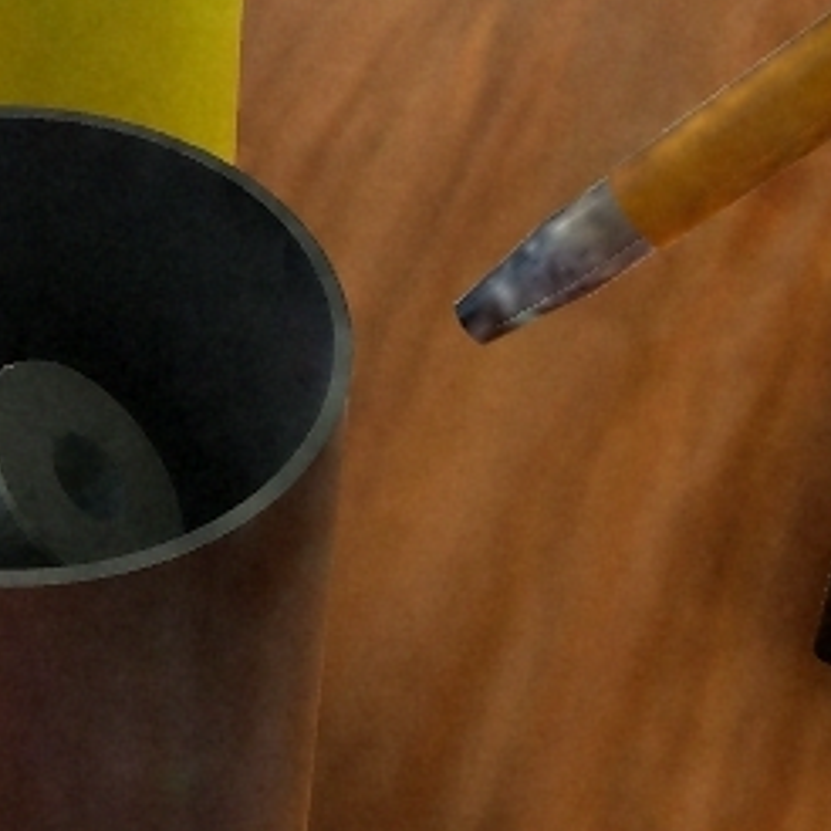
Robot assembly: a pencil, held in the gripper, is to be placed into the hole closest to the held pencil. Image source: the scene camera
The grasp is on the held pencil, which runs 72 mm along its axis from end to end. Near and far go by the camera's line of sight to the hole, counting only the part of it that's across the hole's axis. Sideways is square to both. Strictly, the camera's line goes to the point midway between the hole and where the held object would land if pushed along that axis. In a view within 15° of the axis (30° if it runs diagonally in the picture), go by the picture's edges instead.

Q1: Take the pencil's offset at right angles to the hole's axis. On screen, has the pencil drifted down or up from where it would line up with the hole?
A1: Down
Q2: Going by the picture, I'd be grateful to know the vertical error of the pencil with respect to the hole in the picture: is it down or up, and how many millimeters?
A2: Down, 4.9 mm
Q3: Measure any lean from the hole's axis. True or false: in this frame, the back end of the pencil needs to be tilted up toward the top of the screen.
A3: False
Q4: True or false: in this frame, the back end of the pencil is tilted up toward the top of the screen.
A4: True
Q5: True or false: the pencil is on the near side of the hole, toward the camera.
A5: True
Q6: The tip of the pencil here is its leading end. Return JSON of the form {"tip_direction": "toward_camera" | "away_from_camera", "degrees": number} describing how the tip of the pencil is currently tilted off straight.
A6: {"tip_direction": "toward_camera", "degrees": 5}
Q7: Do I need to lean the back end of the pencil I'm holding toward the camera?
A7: Yes.
